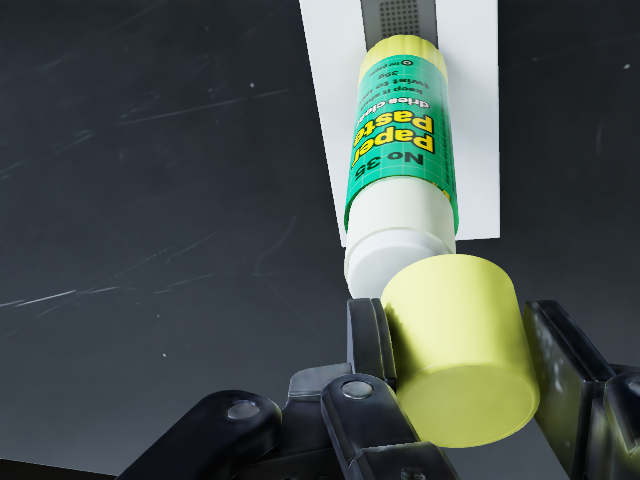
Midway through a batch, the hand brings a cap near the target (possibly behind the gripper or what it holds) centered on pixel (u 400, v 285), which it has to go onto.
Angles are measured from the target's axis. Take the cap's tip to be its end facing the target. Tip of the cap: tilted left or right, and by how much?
Left by 5°
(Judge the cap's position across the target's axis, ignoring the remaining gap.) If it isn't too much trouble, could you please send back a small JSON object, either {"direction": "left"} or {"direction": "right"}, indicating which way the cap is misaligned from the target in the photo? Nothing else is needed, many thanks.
{"direction": "right"}
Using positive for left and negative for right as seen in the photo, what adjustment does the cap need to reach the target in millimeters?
+10.7 mm
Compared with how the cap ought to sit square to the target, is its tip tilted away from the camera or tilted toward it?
Toward it
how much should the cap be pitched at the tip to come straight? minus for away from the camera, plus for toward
-5°
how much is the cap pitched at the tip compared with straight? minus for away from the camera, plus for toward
+5°
